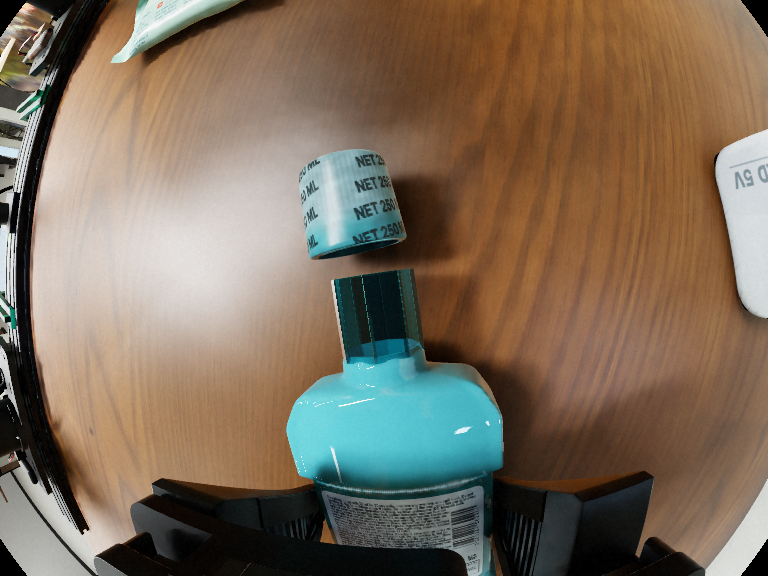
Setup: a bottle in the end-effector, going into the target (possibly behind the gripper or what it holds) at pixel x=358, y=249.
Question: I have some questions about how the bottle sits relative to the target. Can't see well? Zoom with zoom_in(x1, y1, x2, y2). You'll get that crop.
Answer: zoom_in(220, 180, 550, 510)
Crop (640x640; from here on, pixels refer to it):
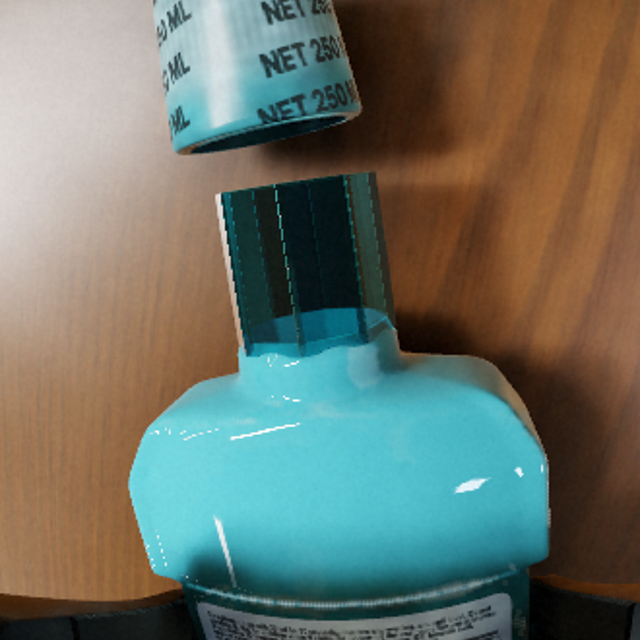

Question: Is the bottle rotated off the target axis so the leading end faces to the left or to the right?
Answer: right

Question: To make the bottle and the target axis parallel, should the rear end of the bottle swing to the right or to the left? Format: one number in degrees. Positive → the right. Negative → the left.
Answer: 4

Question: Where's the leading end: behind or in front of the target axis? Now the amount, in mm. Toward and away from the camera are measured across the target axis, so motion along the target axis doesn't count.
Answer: Can't tell exactly from this view: probably between 13.0 mm in front and 2.0 mm behind. I'd look again from closer, or from another side.

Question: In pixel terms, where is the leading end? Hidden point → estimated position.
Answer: [293, 182]

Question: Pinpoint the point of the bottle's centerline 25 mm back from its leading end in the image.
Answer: [315, 329]

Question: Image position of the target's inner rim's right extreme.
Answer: [347, 117]

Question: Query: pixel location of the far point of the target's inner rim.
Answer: [270, 141]

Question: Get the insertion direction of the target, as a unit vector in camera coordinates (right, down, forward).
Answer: [-0.21, -0.98, -0.04]

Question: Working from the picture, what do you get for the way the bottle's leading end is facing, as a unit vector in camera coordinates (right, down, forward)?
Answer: [-0.15, -0.99, -0.03]

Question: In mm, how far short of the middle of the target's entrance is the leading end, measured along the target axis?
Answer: 9.0 mm

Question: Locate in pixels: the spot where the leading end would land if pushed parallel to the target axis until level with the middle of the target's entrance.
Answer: [281, 130]

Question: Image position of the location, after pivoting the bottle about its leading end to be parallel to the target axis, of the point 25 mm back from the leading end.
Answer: [325, 327]
